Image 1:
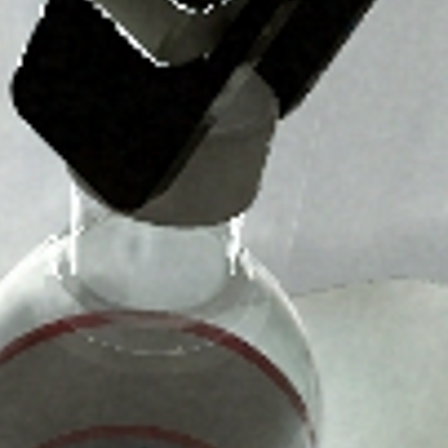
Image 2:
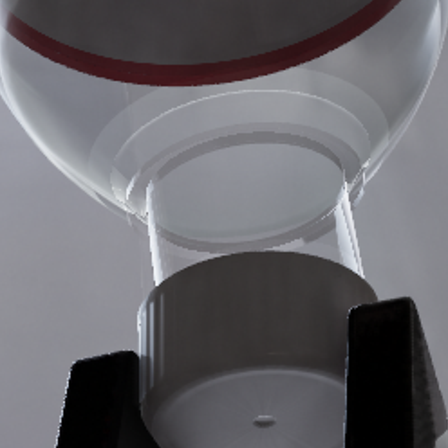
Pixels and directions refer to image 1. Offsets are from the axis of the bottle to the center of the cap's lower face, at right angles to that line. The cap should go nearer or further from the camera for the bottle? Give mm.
Nearer, 0.9 mm.
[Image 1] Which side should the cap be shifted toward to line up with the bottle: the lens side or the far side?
the lens side
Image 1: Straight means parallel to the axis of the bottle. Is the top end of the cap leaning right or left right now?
Right
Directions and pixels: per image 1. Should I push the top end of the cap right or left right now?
Left
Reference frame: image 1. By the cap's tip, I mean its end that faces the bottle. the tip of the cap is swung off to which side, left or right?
left
